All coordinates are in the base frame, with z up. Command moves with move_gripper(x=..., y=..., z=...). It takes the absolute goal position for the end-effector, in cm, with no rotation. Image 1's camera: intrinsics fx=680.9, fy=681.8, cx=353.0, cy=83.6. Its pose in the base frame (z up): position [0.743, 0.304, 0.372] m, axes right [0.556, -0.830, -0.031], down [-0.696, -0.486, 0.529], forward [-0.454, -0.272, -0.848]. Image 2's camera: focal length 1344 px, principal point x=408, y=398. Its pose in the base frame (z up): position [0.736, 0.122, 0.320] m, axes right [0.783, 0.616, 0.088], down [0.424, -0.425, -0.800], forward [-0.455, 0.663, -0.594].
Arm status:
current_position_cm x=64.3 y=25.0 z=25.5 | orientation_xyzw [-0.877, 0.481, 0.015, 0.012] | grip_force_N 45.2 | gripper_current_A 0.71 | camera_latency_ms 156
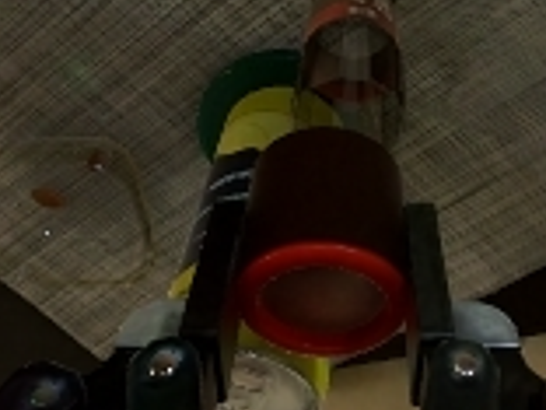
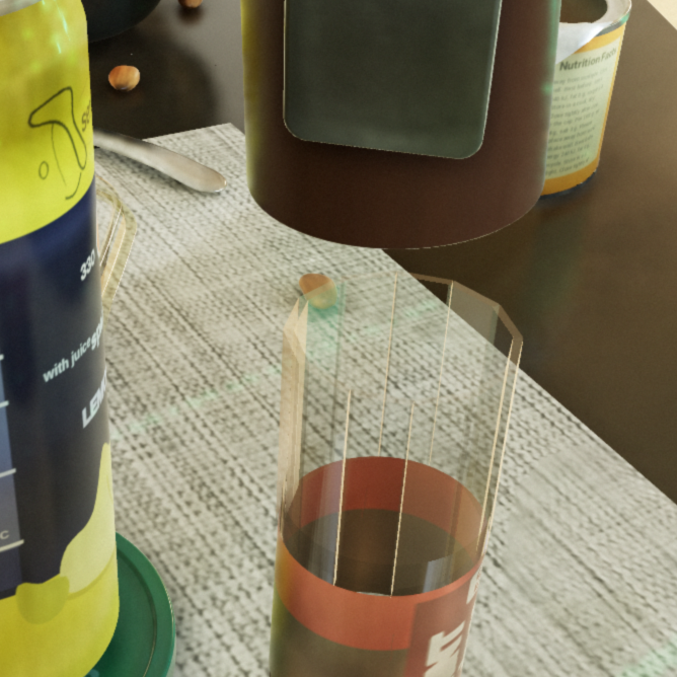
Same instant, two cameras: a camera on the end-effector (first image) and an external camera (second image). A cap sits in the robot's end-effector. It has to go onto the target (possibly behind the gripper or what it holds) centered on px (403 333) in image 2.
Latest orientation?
[-0.877, 0.481, 0.015, 0.012]
